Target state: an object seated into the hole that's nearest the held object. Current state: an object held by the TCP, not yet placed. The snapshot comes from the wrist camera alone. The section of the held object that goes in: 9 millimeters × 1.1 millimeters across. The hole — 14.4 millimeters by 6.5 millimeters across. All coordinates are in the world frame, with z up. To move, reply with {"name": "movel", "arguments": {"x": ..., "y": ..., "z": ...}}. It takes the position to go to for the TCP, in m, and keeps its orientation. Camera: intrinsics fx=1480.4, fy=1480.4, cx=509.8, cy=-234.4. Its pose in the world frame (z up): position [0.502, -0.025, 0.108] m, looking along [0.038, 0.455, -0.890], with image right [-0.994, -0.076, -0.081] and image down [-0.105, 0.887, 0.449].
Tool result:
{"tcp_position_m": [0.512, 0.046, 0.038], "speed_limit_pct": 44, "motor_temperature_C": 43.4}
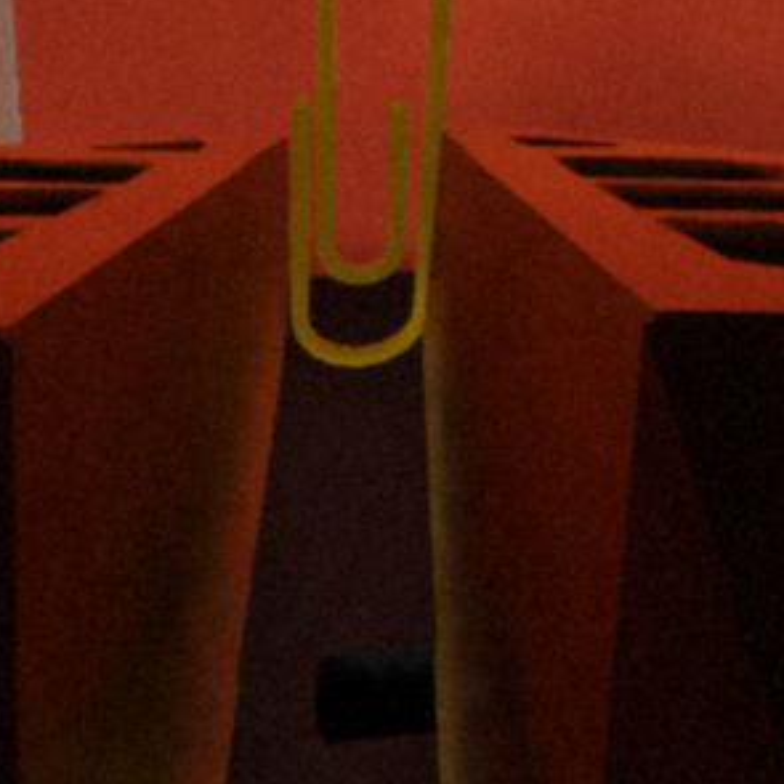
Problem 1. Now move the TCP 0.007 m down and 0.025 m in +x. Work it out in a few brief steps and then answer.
Now at [0.512, 0.046, 0.038]
Move by [0.025, 0.000, -0.007]
x: 0.512 + 0.025 = 0.537
y: 0.046 + 0.000 = 0.046
z: 0.038 - 0.007 = 0.031
So: {"name": "movel", "arguments": {"x": 0.537, "y": 0.046, "z": 0.031}}
